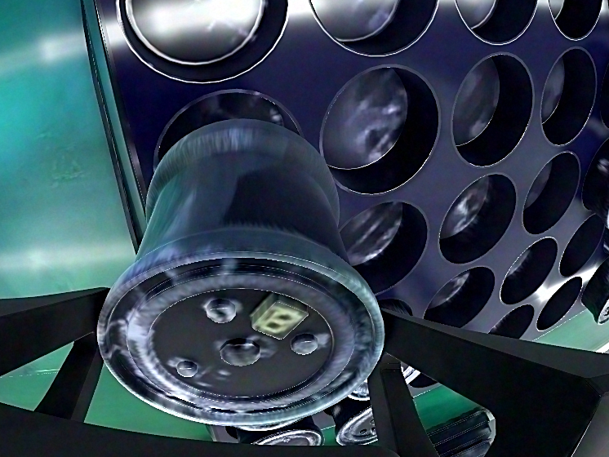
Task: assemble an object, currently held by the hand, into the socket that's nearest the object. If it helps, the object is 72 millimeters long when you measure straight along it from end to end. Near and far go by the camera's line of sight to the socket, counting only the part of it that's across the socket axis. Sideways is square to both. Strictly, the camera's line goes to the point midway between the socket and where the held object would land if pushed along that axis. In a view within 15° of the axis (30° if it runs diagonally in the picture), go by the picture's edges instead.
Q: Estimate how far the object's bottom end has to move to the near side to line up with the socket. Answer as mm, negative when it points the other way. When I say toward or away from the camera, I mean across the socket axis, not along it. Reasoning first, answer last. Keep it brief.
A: Leading end at (242, 204), socket at (231, 163)
Gap along the axis ≈ 49.9 mm
Pushed straight in, it lands at (222, 156)
Its miss has a component of 10.3 px to the near side
Scale that way ≈ 1.87 px/mm
Offset = 10.3 / 1.87 = 5.5 mm
Answer: -5.5
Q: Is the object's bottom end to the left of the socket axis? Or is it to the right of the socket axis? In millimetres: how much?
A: left, 2.8 mm
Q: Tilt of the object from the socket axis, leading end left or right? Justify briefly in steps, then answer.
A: Leading end at (242, 204)
50 mm back along its center line: (241, 299)
If it were straight, that would be at (276, 289)
The difference has a component of 36.7 px left
At about 3.54 px/mm, that's 36.7 / 3.54 = 10.4 mm
Its tail end leans asin(10.4 / 50) = 12° that way, so its leading end points right
Answer: right
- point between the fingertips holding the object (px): (241, 322)
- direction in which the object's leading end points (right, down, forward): [0.08, -0.52, 0.85]
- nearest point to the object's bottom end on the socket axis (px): (254, 213)
